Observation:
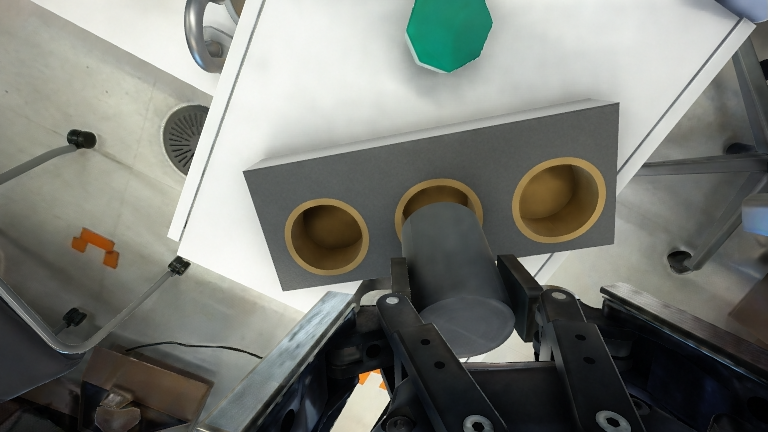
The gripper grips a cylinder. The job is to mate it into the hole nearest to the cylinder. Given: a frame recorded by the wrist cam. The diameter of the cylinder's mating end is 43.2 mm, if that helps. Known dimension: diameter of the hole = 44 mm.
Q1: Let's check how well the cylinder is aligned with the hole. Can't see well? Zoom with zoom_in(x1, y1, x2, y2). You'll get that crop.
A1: zoom_in(290, 80, 560, 350)
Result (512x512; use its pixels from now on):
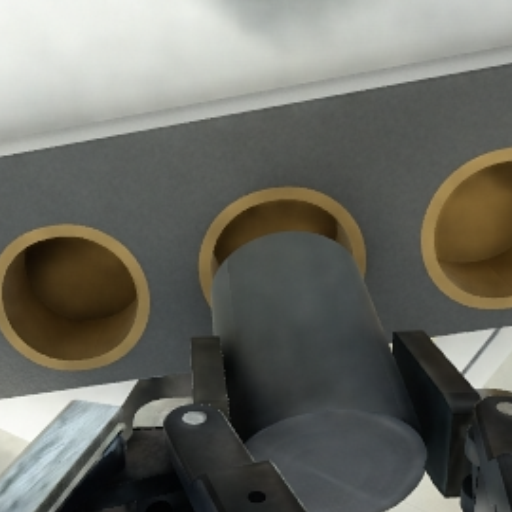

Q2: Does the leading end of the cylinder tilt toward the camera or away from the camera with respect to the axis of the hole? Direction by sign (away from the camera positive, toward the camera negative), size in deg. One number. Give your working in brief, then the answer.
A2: Leading end at (285, 290)
50 mm back along its center line: (316, 430)
If it were straight, that would be at (308, 383)
The difference has a component of 53.4 px away from the camera
At about 3.81 px/mm, that's 53.4 / 3.81 = 14.0 mm
Its tail end leans asin(14.0 / 50) = 16° that way, so its leading end points toward the camera
Answer: -16

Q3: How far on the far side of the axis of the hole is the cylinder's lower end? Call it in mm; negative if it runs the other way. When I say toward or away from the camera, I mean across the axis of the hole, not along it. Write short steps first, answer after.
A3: Leading end at (285, 290), hole at (281, 267)
Gap along the axis ≈ 18.3 mm
Pushed straight in, it lands at (279, 266)
Its miss has a component of 1.9 px toward the camera
Scale that way ≈ 2.97 px/mm
Offset = 1.9 / 2.97 = 0.6 mm
Answer: -0.6

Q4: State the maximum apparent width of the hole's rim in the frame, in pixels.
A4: 143

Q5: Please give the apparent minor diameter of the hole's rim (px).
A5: 129

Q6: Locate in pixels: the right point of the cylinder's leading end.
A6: (359, 273)

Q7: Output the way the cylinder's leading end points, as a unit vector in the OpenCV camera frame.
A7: [-0.02, -0.61, 0.80]

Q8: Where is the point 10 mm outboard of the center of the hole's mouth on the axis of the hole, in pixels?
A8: (285, 280)

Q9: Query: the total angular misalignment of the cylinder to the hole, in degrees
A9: 16
